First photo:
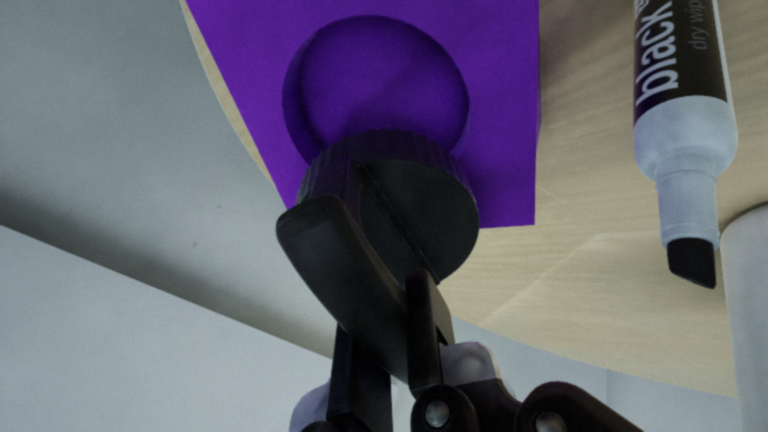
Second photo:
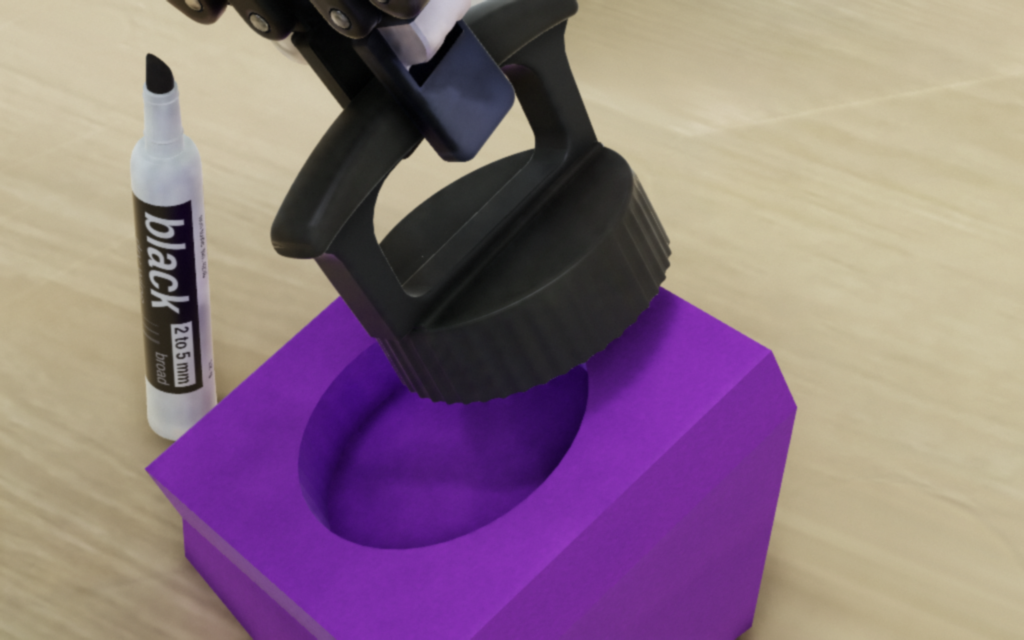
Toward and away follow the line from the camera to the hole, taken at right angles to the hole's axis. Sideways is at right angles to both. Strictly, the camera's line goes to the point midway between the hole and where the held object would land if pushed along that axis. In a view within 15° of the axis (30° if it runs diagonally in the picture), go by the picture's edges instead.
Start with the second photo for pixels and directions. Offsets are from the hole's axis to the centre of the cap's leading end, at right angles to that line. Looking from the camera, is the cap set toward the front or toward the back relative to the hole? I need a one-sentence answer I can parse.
It is set toward the back.
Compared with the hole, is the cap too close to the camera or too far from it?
Too far
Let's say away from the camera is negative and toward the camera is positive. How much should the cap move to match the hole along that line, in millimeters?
+8.2 mm
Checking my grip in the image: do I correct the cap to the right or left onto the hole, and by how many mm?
Left, 31.2 mm
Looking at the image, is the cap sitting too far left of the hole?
No
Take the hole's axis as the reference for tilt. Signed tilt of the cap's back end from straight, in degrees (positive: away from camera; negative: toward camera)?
+13°
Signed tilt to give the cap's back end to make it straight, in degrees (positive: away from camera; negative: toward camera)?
-13°
